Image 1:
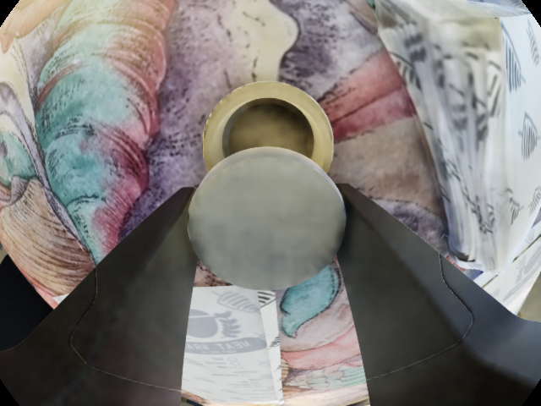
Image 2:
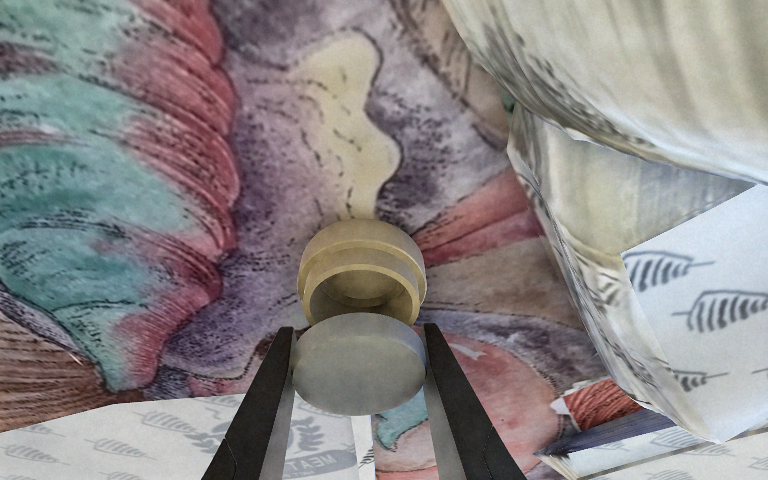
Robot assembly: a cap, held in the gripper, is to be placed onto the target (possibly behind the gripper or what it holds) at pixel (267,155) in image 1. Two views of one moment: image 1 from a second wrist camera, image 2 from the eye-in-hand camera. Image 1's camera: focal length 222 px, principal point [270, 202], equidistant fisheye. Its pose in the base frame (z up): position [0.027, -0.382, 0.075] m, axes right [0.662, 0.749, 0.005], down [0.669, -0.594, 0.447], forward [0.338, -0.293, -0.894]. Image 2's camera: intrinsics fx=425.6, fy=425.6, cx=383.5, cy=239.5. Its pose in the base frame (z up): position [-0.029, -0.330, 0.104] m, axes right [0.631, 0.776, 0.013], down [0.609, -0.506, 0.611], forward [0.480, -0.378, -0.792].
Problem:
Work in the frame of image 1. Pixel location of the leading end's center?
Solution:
[266, 219]

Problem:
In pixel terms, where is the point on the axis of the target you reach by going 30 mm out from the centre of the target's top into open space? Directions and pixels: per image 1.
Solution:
[265, 212]

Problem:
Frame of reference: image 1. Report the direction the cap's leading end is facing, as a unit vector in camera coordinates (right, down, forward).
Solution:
[-0.06, -0.44, 0.90]

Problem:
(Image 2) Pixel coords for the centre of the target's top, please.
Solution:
[361, 308]

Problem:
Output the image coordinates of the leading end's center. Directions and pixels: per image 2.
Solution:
[359, 356]

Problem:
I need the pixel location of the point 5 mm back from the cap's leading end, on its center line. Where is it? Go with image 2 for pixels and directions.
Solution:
[359, 370]

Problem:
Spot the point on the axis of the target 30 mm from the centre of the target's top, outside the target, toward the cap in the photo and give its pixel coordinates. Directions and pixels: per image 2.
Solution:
[357, 403]

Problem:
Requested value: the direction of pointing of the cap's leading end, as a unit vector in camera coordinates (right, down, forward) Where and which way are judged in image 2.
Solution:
[-0.06, -0.61, 0.79]

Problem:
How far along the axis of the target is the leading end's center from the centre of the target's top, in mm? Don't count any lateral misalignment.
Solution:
4.4 mm

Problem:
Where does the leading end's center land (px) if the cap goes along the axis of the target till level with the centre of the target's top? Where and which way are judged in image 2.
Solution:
[359, 344]

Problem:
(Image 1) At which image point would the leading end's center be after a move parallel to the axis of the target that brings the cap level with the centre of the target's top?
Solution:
[266, 211]

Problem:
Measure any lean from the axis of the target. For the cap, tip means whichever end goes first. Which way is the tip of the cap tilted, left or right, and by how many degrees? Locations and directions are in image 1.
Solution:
Left, 3 degrees

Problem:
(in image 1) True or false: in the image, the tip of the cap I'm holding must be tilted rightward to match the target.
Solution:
True

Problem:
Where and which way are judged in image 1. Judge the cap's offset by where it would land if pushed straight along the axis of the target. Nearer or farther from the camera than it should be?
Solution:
farther

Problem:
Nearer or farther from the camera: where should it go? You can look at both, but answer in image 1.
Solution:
nearer
